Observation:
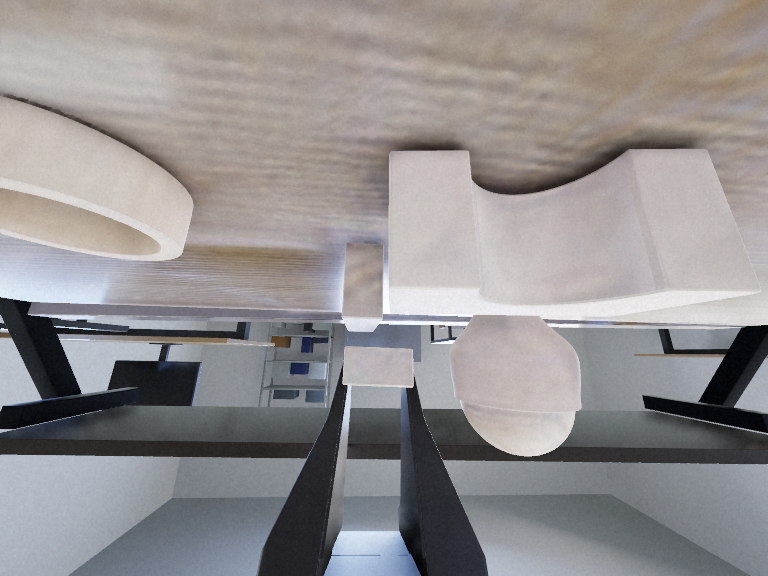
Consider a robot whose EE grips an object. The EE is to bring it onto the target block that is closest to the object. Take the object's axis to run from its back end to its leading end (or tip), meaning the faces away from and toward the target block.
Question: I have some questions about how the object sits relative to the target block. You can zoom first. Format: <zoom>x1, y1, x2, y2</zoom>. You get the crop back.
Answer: <zoom>320, 270, 460, 410</zoom>
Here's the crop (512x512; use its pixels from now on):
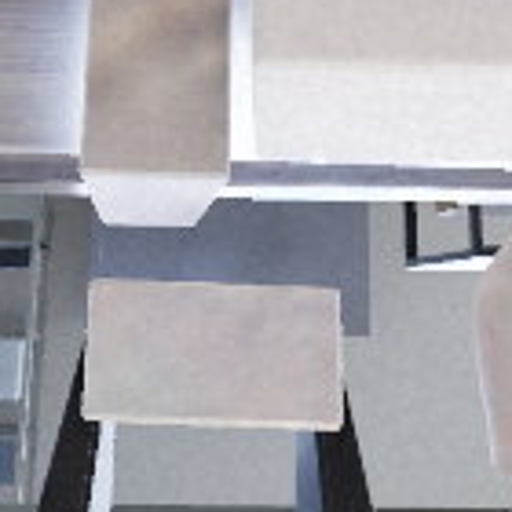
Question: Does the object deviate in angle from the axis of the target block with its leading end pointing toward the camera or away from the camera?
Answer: Away
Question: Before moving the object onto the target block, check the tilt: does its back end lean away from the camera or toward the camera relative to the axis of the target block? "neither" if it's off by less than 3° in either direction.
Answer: Toward
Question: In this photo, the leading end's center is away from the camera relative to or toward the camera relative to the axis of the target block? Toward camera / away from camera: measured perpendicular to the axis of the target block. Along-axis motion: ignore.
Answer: Away
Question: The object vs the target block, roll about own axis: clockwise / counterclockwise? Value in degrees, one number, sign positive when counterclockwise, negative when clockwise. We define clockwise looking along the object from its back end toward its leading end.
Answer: 4
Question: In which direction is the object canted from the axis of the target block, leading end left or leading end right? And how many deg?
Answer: 1° right
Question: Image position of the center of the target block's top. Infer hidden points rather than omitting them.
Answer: (150, 207)
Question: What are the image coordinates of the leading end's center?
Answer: (209, 300)
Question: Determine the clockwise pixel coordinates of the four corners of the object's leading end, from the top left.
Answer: (84, 277), (341, 287), (289, 315), (124, 308)
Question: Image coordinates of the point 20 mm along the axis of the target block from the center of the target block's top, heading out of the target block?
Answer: (143, 370)
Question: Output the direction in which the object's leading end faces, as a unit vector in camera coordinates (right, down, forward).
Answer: [0.04, -0.95, 0.31]
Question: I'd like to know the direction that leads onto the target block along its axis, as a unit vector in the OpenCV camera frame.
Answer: [0.02, -0.97, 0.25]
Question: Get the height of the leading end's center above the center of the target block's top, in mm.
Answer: 11.4
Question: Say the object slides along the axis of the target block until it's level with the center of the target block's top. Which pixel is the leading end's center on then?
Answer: (211, 220)
